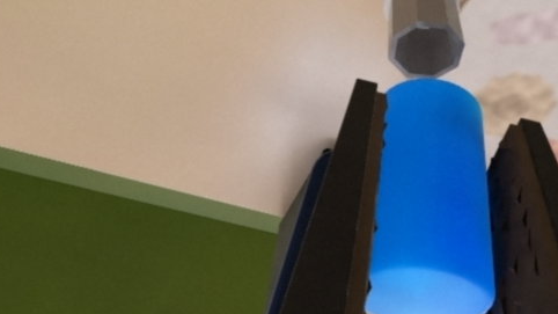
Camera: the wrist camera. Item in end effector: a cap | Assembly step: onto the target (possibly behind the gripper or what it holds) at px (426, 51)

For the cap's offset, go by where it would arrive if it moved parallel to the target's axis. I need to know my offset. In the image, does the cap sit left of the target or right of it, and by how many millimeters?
Left of it, 0.8 mm
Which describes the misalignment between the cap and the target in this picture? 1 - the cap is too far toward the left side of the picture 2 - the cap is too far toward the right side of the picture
1
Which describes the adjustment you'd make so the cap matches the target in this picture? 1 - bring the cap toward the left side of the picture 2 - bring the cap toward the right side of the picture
2
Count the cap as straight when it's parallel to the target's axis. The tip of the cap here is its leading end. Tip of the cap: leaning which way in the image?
Right
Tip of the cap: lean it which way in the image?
Left
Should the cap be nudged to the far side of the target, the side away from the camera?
No
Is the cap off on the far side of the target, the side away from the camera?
Yes
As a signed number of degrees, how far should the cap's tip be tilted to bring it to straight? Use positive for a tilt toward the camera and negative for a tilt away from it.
-2°
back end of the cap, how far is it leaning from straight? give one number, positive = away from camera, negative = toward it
+2°
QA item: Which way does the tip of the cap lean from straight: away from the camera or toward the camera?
The tip leans 2° toward the camera.
